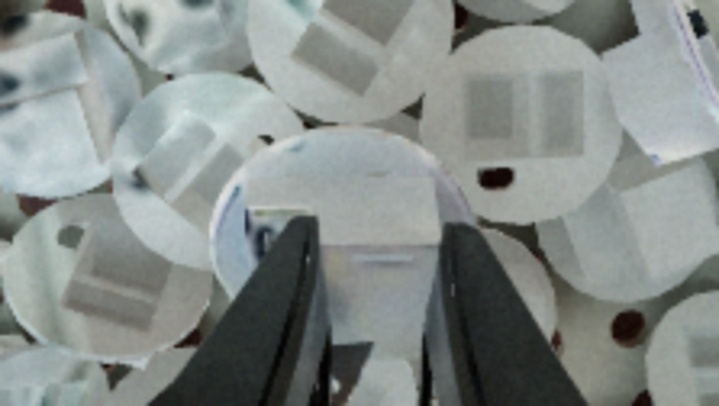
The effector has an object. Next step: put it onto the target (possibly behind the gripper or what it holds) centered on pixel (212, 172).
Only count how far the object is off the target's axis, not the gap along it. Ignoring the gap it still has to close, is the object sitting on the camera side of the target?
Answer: Yes
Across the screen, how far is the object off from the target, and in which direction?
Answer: 19.9 mm to the right
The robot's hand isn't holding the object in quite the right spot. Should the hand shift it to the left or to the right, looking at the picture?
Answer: It should shift it to the left.
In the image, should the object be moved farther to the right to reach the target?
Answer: No
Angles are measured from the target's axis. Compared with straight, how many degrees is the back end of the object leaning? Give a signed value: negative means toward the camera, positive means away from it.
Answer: +16°
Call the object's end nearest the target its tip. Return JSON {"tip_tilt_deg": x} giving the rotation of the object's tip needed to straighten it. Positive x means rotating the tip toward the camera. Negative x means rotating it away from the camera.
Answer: {"tip_tilt_deg": -16}
